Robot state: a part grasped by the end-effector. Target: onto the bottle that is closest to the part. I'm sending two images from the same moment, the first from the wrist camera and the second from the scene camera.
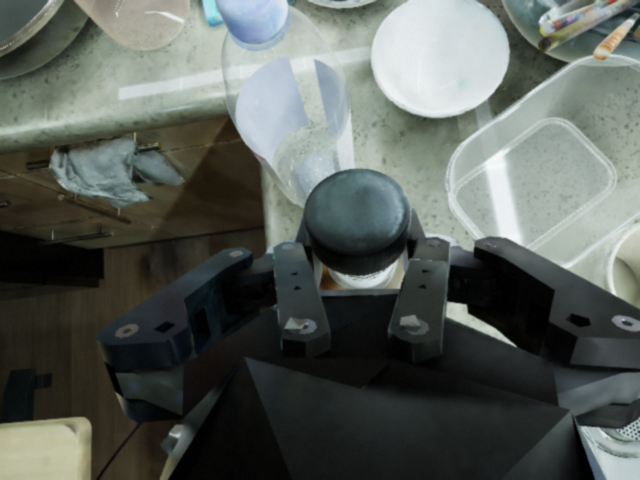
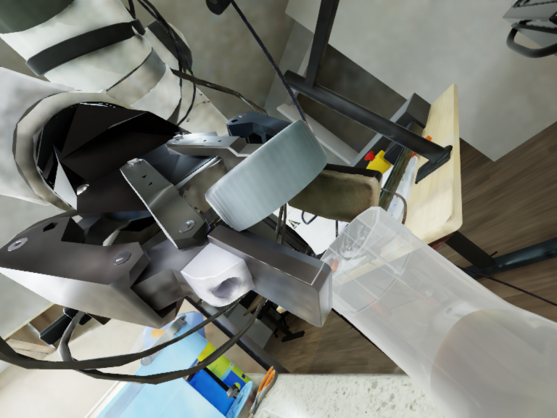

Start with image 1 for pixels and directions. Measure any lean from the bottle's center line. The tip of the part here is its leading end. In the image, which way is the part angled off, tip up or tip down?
Tip down
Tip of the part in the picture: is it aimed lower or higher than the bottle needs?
lower
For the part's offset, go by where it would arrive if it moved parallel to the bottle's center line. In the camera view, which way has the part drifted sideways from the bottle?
To the left
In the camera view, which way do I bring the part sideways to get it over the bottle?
To the right
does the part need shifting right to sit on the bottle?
yes
